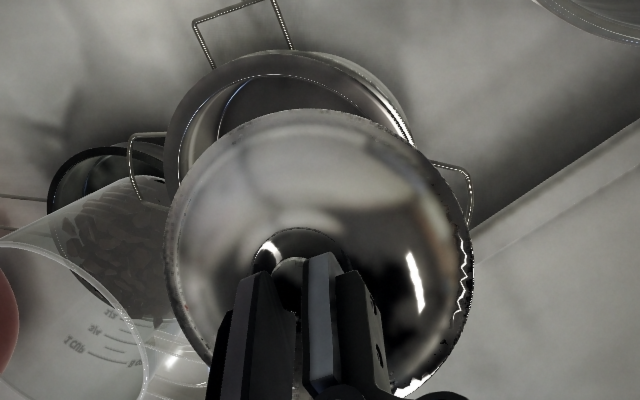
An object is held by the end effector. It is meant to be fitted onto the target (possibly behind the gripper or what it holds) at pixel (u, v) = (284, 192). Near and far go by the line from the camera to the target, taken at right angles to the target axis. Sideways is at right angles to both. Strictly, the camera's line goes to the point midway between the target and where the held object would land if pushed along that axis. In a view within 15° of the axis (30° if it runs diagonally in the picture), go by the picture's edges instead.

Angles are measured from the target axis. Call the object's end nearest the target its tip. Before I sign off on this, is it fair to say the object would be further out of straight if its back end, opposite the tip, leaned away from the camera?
No

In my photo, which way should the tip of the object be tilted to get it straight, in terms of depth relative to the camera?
Toward the camera
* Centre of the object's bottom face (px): (309,269)
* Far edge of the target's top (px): (232,281)
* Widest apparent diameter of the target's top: 273 px
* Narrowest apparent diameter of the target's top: 233 px
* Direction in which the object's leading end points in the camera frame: [0.19, -0.14, 0.97]
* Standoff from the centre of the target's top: 0.0380 m
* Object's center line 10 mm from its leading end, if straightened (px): (299,289)
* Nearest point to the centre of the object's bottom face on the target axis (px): (244,244)
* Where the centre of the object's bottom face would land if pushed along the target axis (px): (337,212)
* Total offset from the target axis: 0.0210 m
